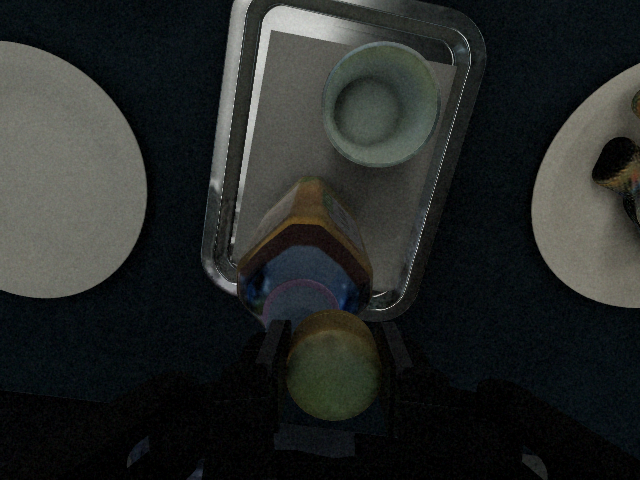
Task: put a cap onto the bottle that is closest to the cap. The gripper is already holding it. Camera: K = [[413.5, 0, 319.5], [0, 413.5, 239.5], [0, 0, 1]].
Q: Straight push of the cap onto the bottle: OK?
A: Not yet. Tilt the cap's rear end 10° away from the camera, pivoting on its leading end. Move the cap 12.9 mm left and 1.0 mm away from the camera. Then push it straight on.

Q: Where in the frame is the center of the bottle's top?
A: [298, 339]

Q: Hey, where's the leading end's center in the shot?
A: [332, 351]

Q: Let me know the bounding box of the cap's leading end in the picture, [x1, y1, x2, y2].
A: [289, 308, 375, 392]

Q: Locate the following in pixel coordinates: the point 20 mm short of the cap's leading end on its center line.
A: [333, 374]

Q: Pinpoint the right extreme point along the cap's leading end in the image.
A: [375, 353]

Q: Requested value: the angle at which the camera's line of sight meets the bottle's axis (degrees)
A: 30°

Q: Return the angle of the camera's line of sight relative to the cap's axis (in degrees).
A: 21°

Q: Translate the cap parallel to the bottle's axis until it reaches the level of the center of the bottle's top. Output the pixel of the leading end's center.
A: [332, 338]
